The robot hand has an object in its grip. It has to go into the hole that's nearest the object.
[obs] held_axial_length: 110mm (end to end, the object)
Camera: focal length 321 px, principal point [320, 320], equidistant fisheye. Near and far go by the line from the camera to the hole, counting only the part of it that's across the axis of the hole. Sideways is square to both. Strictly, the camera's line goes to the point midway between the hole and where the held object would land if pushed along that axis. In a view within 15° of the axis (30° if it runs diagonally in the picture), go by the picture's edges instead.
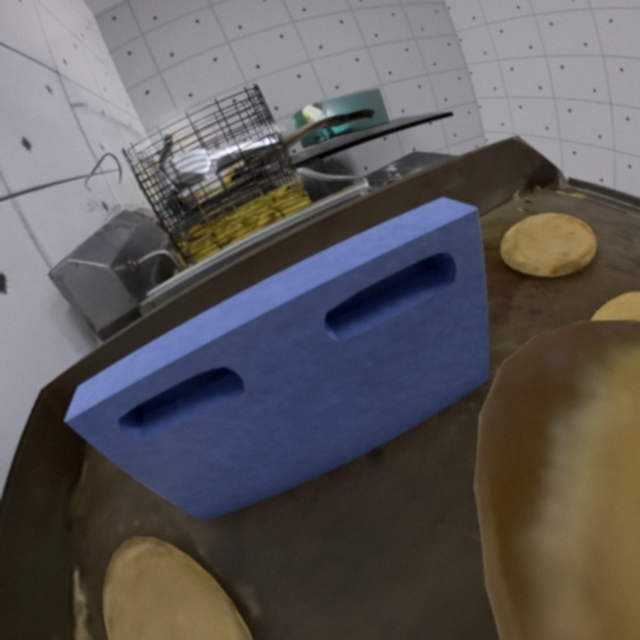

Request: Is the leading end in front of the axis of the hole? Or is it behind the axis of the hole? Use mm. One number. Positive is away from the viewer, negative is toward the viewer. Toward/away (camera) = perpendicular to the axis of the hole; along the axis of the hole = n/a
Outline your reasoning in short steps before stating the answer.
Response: Leading end at [517, 356], hole at [395, 294]
Gap along the axis ≈ 47.7 mm
Pushed straight in, it lands at [386, 258]
Its miss has a component of 28.8 px toward the viewer
Scale that way ≈ 2.84 px/mm
Offset = 28.8 / 2.84 = 10.1 mm
=> -10.1

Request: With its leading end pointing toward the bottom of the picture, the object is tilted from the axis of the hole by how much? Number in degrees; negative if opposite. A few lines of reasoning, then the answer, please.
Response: Leading end at [517, 356]
20 mm back along its center line: [612, 425]
If it were straight, that would be at [605, 436]
The difference has a component of 11.9 px toward the top of the picture
At about 7.4 px/mm, that's 11.9 / 7.4 = 1.6 mm
Its rear end leans asin(1.6 / 20) = 5° that way, so its leading end points toward the bottom of the picture
=> 5

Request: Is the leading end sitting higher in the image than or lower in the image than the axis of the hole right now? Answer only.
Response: higher
